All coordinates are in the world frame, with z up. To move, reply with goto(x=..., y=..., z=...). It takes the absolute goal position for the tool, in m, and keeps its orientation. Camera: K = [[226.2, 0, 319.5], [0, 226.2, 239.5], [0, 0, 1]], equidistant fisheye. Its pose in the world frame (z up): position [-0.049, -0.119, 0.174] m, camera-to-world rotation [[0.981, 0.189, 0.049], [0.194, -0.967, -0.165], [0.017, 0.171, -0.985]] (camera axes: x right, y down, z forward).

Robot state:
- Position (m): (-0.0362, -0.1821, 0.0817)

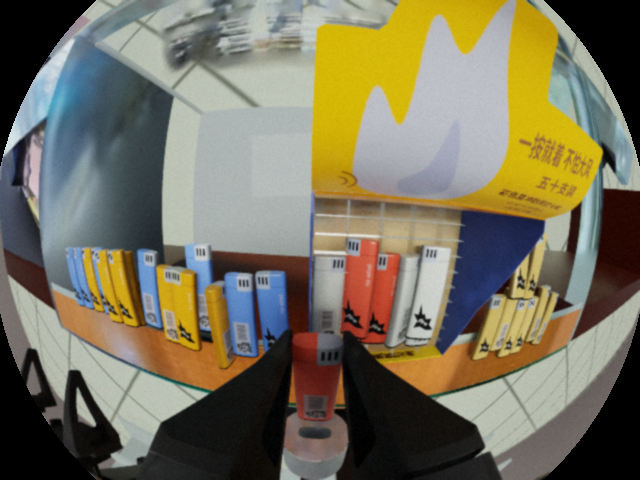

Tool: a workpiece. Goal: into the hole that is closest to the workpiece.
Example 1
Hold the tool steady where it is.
goto(x=-0.0362, y=-0.1821, z=0.0817)
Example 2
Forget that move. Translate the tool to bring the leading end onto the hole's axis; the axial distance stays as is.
goto(x=-0.0360, y=-0.1821, z=0.0807)
